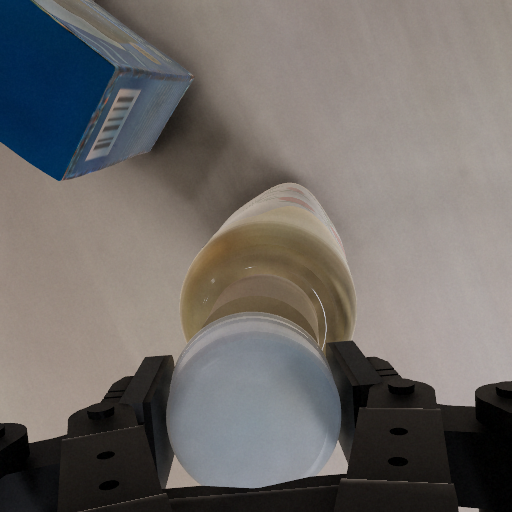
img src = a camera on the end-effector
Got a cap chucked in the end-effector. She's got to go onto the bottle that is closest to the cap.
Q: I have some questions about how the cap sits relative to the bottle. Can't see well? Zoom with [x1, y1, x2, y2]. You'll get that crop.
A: [130, 222, 420, 512]
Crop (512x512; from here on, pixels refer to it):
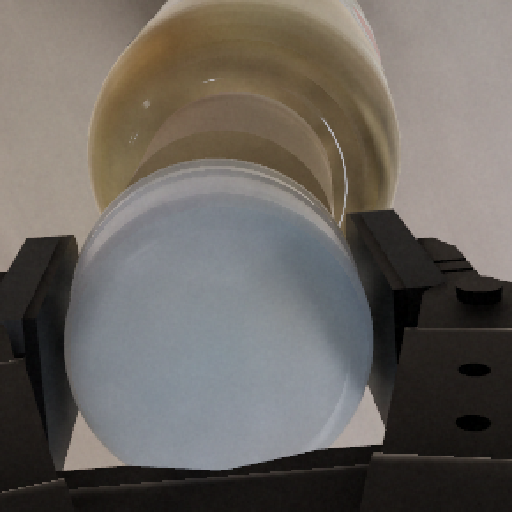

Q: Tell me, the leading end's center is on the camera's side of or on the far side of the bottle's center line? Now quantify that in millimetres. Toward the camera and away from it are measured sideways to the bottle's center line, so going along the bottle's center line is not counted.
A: Far side, 2 mm

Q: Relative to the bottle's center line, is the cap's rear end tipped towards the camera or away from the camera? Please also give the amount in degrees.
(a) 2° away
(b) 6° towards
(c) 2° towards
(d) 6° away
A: b

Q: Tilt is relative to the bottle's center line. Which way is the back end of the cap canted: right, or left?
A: It's canted right.

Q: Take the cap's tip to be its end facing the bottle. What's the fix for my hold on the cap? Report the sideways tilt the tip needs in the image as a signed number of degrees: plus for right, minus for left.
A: 5°
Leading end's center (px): [215, 297]
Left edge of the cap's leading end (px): [75, 270]
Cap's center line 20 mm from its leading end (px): [219, 351]
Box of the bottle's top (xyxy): [116, 129, 335, 336]
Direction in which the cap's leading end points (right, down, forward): [-0.03, -0.12, 0.99]
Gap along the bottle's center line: 18 mm
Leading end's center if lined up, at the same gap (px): [214, 282]
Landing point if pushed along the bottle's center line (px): [225, 248]
